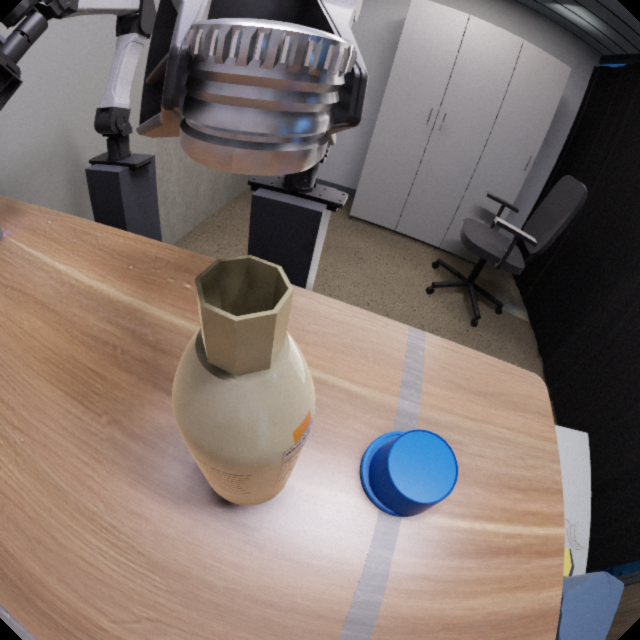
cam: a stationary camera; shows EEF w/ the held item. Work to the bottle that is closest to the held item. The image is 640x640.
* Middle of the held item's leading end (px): [252, 145]
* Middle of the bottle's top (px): [243, 283]
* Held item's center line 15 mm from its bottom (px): [262, 84]
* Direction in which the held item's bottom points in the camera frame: [-0.24, 0.59, 0.77]
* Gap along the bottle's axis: 36.1 mm
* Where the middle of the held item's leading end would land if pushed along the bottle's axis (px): [242, 267]
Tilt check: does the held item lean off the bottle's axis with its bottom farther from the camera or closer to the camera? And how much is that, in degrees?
7 degrees farther
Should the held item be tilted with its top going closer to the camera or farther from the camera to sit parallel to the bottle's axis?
Farther
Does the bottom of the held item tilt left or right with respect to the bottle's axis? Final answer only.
Left
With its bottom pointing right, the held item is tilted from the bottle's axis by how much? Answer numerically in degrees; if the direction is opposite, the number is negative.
-2
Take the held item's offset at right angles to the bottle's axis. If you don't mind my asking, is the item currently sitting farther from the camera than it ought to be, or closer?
farther
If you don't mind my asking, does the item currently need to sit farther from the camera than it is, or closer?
closer
